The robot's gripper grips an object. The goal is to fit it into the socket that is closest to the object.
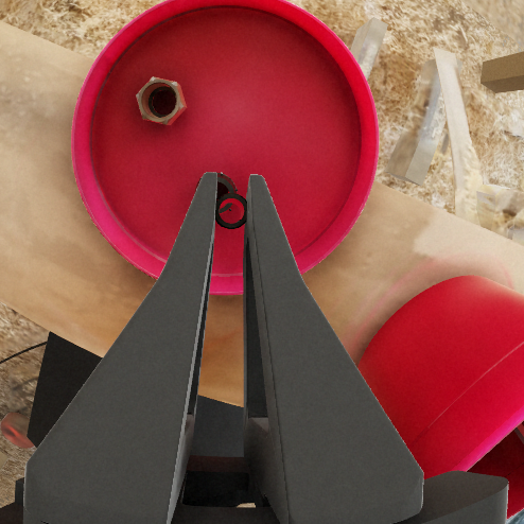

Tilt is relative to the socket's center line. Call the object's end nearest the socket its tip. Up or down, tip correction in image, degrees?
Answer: Up 17°

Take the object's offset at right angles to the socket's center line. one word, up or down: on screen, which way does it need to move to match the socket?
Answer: up

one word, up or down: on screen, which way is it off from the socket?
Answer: down

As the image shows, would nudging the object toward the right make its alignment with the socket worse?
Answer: Yes

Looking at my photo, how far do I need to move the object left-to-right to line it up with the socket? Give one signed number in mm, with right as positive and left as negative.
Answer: -5.1 mm
